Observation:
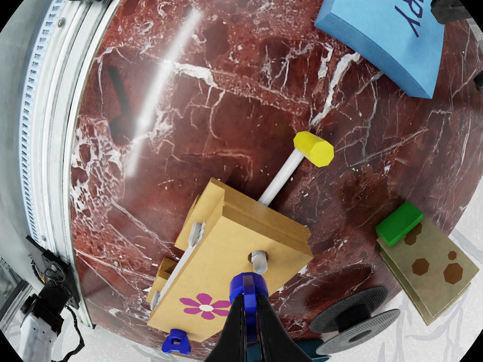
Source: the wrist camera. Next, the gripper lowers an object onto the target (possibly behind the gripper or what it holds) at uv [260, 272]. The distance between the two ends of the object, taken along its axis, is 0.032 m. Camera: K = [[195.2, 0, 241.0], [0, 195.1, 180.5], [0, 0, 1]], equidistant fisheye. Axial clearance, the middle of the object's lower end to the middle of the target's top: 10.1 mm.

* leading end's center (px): (247, 285)
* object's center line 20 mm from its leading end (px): (250, 309)
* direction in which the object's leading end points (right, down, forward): [-0.02, -0.18, 0.98]
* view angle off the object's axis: 41°
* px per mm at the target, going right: 1.6
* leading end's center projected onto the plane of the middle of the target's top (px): (247, 272)

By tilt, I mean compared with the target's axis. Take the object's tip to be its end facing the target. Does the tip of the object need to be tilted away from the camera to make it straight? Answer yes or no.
no

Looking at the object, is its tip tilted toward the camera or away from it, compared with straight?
away
